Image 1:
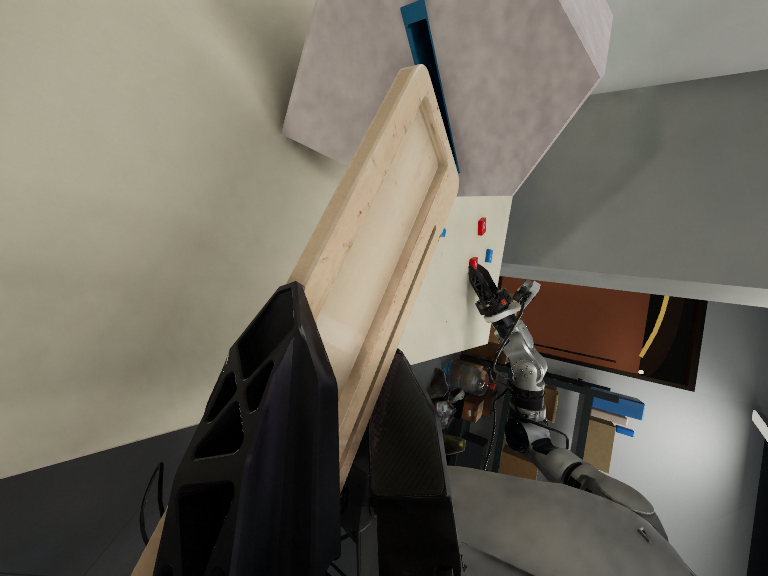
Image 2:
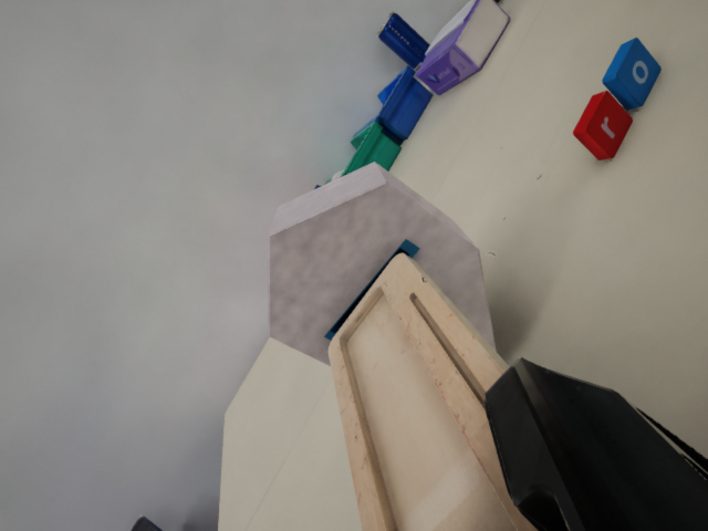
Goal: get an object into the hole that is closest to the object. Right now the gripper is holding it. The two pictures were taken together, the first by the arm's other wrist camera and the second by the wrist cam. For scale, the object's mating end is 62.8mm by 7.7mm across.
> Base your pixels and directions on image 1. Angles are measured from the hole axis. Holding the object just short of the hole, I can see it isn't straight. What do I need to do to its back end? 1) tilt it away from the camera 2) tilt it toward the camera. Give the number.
2
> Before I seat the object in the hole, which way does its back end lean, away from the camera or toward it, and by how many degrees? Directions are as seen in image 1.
Away from the camera, by 8 degrees.
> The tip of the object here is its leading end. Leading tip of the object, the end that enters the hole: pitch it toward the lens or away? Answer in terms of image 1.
Away
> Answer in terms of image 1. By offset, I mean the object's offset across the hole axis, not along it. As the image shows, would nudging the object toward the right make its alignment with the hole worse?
Yes
